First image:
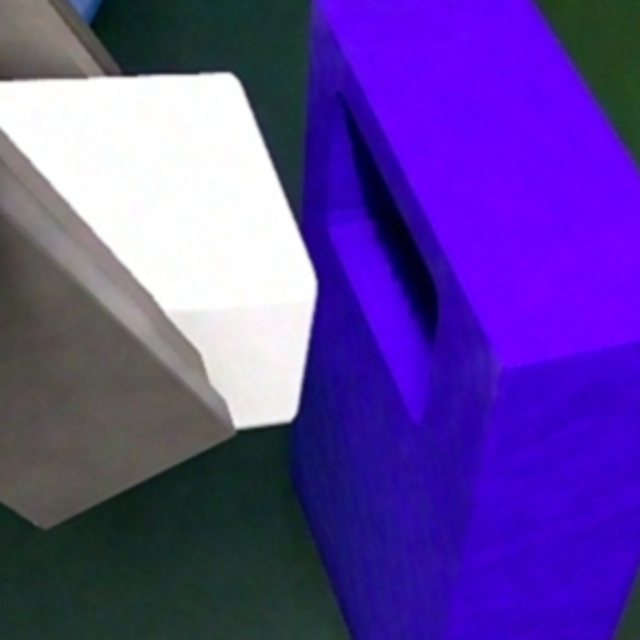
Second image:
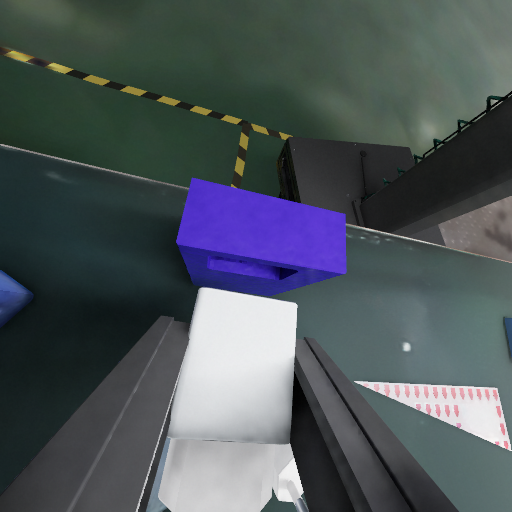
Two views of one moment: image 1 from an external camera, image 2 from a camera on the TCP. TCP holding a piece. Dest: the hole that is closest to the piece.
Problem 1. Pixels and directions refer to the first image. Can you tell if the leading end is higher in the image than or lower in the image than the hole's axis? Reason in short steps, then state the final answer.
Leading end at [266, 246], hole at [377, 258]
Gap along the axis ≈ 14.0 mm
Pushed straight in, it lands at [377, 227]
Its miss has a component of 30.3 px toward the top of the picture
Scale that way ≈ 8.14 px/mm
Offset = 30.3 / 8.14 = 3.7 mm
Final answer: higher
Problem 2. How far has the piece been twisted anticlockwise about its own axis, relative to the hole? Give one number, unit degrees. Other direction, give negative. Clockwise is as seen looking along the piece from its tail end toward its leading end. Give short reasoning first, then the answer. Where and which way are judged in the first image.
Across its leading end, its midline runs from [257, 318] to [276, 166]
Matched to the hole, that would run from [257, 317] to [276, 166]
So it's rolled about 1° anticlockwise
Final answer: 1
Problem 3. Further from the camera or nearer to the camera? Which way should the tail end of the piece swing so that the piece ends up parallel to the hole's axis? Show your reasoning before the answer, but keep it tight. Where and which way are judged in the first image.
If it were straight, the piece would be seen about 78° from end-on
It's seen about 76° from end-on
Its tail end leans 78 - 76 = 2° nearer to the camera, so its leading end points further from the camera
Final answer: further
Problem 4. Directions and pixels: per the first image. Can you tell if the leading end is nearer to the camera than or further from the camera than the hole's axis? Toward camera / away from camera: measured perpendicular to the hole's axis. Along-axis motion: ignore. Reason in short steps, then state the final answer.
The first image: leading end at [266, 246], hole at [377, 258]
The second image: leading end at [245, 299], hole at [249, 269]
Let g be the gap along the axis, d the offset away from the first image's camera, and s the offset downward in the first image
s ≈ -3.7 mm
In the first image it looks 12.7 mm out along the axis: 0.96 g + 0.28 d = 12.7
In the second image it looks -0.2 mm across the axis (right is positive): -0.8 d + 0.6 s = -0.2
Solving: g = 14.0 mm, d = -2.5 mm
Final answer: nearer
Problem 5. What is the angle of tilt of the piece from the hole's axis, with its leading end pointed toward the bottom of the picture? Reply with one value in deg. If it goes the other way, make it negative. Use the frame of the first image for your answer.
4
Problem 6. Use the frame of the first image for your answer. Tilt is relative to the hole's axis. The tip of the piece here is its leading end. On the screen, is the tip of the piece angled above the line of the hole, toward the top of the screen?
No
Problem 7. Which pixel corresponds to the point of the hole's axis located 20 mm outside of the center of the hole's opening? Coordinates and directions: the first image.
[218, 286]
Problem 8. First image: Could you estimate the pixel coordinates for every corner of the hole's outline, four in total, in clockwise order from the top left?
[335, 80], [441, 296], [419, 436], [326, 227]
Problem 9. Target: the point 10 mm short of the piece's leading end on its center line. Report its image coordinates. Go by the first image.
[181, 253]
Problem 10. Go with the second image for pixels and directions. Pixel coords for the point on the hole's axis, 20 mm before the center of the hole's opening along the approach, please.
[244, 315]
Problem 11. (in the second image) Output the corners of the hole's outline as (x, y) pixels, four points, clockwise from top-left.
[207, 254], [300, 270], [280, 280], [207, 268]
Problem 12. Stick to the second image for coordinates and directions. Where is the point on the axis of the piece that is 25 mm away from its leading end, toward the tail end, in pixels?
[235, 367]
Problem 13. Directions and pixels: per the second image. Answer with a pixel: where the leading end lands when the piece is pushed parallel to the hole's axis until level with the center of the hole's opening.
[249, 267]
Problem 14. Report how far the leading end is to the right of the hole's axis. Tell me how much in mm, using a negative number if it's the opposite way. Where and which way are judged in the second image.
-0.2
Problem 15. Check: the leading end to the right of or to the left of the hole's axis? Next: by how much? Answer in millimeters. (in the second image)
left, 0.2 mm
